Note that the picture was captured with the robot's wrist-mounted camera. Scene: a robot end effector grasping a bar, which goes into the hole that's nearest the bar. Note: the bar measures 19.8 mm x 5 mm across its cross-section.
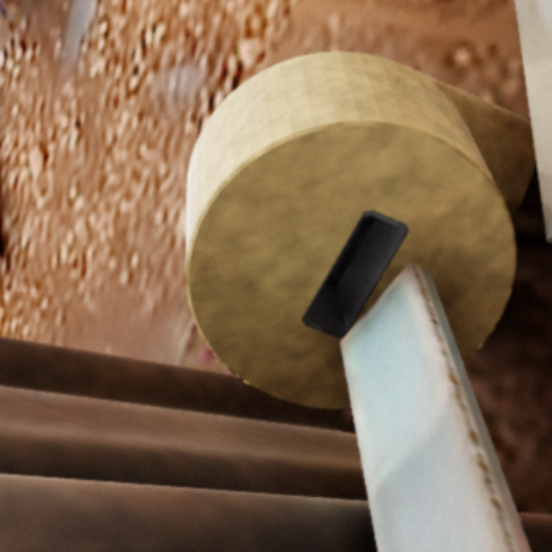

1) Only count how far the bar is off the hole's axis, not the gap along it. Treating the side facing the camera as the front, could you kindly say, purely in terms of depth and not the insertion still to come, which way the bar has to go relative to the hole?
Toward the front
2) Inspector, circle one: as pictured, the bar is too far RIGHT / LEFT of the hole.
Right
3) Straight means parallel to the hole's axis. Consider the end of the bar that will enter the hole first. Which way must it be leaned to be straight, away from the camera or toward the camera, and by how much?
Toward the camera, 5°
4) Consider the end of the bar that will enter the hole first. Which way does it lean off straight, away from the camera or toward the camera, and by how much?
Away from the camera, 5°
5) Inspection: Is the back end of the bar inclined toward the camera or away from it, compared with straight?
The back end is inclined 5° toward the camera.
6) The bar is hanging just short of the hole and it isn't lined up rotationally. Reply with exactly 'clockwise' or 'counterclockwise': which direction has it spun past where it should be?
clockwise
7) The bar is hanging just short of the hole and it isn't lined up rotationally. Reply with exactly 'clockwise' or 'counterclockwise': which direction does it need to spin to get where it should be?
counterclockwise
